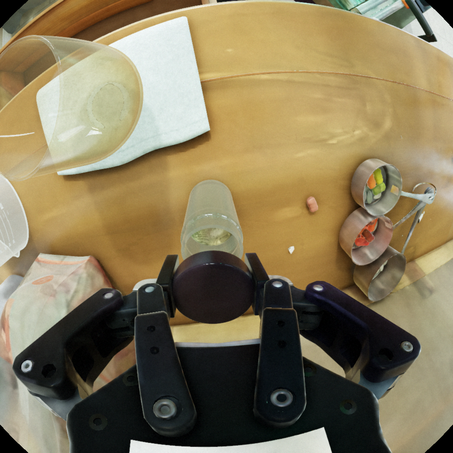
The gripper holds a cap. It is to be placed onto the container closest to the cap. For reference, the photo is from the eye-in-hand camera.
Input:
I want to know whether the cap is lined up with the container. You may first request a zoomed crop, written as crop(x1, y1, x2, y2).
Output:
crop(140, 190, 290, 340)
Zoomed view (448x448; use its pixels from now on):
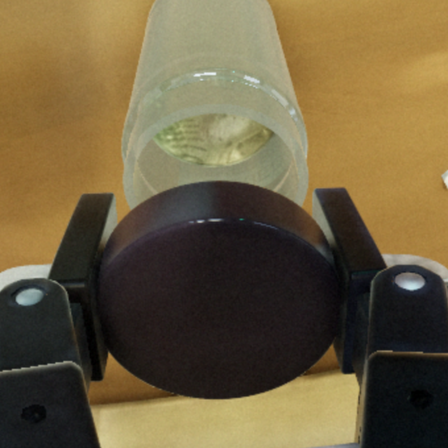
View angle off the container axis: 36°
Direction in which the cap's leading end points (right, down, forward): [-0.08, -0.41, 0.91]
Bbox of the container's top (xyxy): [124, 104, 308, 253]
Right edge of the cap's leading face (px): (332, 273)
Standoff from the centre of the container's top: 19.2 mm
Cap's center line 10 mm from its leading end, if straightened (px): (219, 318)
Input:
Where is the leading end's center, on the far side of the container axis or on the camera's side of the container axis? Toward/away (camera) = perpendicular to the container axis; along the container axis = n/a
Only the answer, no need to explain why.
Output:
Far side
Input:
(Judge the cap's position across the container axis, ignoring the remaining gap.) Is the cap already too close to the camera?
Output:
No
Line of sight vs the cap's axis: 40°
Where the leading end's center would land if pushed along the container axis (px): (215, 215)
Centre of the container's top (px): (216, 185)
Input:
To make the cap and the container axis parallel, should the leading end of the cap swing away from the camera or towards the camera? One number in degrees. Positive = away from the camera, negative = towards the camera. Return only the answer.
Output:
-5
